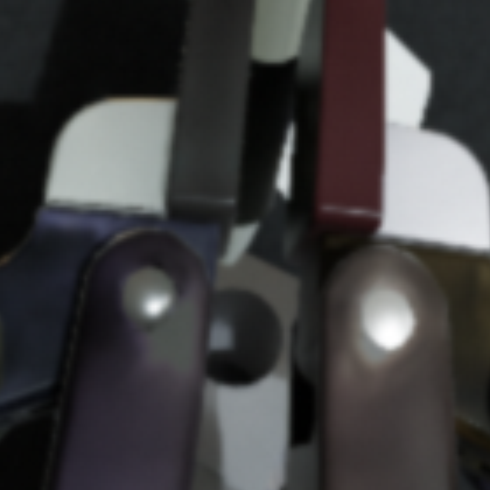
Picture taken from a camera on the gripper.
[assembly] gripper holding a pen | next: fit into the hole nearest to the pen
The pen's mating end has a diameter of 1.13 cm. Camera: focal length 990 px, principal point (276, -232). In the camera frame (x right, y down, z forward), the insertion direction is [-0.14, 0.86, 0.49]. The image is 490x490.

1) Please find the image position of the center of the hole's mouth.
(234, 335)
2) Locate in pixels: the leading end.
(227, 253)
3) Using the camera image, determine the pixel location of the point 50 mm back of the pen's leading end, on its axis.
(263, 58)
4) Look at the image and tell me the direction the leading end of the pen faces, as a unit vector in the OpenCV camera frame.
[-0.13, 0.81, 0.57]
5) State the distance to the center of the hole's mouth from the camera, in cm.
19.4 cm
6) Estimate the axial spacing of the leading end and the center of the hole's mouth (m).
0.0162 m
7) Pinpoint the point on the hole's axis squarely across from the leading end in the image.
(247, 277)
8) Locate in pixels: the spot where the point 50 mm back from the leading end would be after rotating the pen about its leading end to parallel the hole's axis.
(269, 33)
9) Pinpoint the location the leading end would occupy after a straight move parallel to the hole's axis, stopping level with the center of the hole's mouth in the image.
(216, 311)
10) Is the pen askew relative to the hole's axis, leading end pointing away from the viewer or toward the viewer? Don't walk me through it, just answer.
away
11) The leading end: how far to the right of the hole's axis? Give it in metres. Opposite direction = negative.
-0.0039
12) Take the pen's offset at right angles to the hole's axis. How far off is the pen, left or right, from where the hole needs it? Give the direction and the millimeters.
3.9 mm left
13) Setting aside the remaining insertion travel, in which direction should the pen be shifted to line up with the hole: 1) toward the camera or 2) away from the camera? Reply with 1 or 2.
1
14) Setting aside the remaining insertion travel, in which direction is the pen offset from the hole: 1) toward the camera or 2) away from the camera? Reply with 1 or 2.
2
